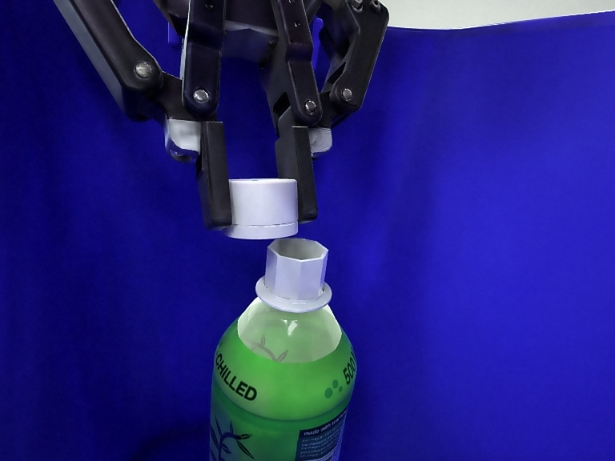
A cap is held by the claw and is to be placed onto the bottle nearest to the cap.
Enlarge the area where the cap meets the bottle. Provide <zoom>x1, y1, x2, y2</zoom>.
<zoom>140, 130, 360, 350</zoom>
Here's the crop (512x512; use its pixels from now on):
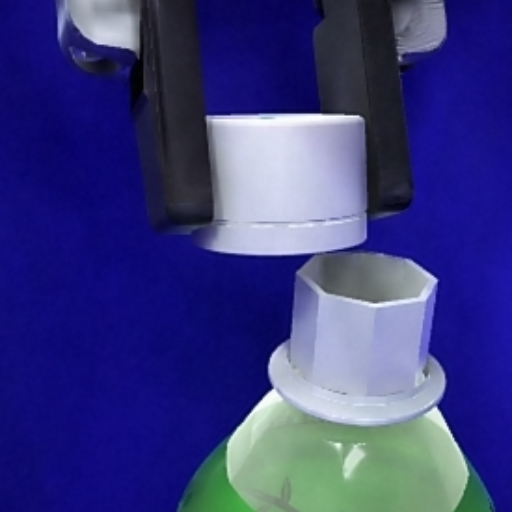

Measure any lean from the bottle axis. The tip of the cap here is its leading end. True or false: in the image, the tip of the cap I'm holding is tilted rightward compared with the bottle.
True

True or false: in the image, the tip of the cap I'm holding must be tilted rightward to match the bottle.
False

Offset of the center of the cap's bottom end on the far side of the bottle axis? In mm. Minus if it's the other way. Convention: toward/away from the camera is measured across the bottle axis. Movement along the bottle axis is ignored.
+0.8

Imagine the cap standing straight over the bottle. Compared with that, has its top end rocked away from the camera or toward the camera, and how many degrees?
Away from the camera, 11 degrees.

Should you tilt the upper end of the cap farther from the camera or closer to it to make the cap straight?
closer
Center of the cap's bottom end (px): [280, 239]
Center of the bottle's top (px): [368, 276]
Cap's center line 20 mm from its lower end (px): [277, 121]
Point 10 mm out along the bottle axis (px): [374, 222]
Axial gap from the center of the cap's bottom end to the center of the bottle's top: 5.3 mm
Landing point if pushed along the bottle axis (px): [278, 267]
